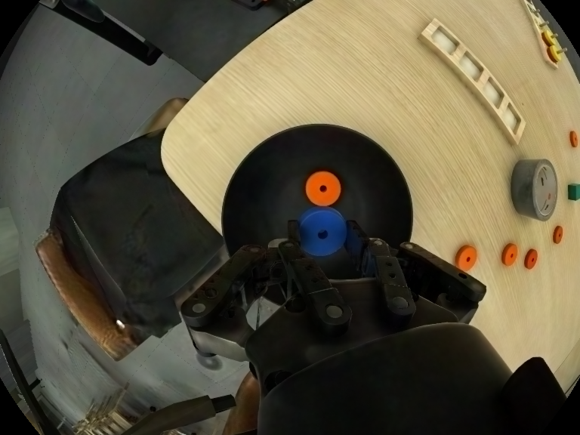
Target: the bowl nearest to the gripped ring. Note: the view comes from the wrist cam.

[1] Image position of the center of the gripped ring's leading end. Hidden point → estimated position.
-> (320, 228)
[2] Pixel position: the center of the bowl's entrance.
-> (319, 226)
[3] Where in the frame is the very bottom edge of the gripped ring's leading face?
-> (319, 249)
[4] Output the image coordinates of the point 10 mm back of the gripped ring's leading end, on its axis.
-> (322, 234)
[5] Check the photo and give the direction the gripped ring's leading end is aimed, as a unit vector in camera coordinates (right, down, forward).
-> [-0.04, -0.37, 0.93]
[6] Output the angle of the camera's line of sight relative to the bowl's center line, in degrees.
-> 13
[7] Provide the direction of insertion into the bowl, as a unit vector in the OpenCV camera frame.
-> [0.05, -0.17, 0.98]
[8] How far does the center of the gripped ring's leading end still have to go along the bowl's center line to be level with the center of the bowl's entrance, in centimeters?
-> Unclear from nearly end-on: probably 0.00 to 2.00 cm. A look from the side would help.
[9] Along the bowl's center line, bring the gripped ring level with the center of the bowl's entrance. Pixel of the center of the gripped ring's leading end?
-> (319, 224)
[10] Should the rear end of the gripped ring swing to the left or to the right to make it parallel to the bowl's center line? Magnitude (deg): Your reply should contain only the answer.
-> 5° left
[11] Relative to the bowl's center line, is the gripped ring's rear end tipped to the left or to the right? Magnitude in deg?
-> 5° right
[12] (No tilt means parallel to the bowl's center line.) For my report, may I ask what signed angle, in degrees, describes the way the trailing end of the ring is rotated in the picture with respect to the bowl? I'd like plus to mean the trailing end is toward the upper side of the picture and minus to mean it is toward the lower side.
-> -12°
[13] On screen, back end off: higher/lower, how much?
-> Lower, 12°
